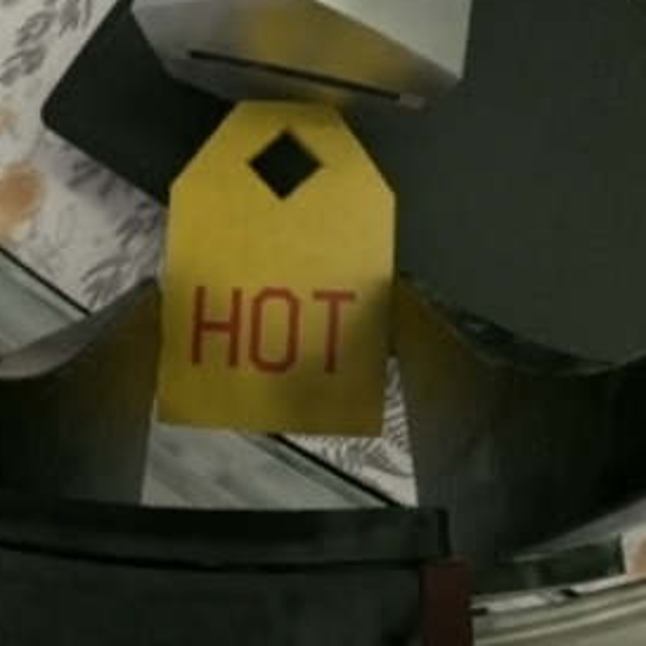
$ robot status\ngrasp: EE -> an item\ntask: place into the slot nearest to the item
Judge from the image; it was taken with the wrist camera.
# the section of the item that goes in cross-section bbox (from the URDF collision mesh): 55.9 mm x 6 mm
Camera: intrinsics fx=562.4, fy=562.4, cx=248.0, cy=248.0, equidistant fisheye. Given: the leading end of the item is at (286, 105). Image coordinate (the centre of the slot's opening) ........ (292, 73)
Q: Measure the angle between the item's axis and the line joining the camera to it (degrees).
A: 68°

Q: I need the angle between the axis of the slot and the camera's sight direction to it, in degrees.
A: 70°

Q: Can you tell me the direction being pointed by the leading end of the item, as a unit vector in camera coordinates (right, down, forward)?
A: [0.06, -0.99, 0.12]

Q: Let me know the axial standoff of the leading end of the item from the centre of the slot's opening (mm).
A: 3.4 mm

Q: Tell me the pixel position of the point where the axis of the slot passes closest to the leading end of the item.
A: (289, 85)

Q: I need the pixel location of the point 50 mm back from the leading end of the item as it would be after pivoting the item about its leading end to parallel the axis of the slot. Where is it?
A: (246, 274)

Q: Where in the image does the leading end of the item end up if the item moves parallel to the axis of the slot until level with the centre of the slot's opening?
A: (288, 95)

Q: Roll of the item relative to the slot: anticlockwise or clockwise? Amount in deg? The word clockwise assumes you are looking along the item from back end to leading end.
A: Anticlockwise, 2°

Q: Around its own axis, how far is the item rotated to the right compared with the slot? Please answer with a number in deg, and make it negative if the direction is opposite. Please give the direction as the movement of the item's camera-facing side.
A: -2

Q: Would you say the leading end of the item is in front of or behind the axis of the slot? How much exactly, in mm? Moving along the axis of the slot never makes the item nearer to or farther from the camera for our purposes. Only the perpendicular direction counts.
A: Behind, 18.9 mm

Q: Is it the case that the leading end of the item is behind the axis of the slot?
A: Yes

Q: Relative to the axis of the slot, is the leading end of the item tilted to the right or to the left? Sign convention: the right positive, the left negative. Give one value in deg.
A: -10

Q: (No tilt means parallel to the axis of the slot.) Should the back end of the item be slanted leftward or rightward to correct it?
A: It should be slanted leftward.

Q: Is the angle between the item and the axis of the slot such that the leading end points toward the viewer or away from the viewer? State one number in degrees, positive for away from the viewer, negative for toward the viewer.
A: 5

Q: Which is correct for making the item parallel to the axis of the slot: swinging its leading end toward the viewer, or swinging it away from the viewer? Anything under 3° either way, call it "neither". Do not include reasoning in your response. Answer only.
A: Toward

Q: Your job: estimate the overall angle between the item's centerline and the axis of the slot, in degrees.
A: 11°
